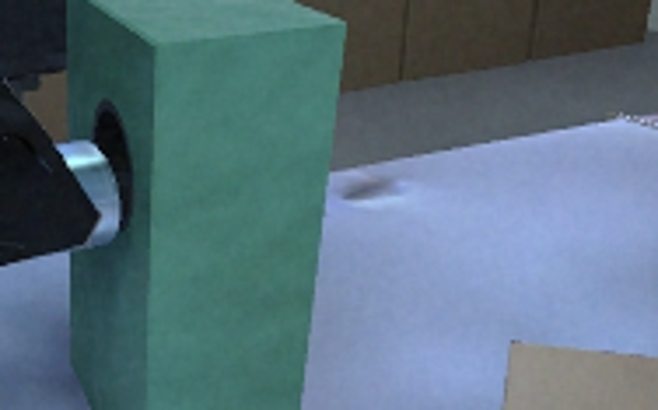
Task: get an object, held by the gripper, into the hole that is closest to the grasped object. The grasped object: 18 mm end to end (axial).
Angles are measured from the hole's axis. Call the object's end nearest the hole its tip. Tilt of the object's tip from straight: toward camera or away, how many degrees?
Away, 14°
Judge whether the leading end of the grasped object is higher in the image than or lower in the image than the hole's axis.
lower
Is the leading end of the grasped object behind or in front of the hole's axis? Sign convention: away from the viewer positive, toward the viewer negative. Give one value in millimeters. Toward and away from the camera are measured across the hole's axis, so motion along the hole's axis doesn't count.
-2
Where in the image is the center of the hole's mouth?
(111, 165)
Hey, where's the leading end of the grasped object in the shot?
(92, 192)
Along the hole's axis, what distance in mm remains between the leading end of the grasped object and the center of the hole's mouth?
4 mm
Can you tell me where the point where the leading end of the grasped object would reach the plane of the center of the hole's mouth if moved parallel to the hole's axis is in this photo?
(118, 189)
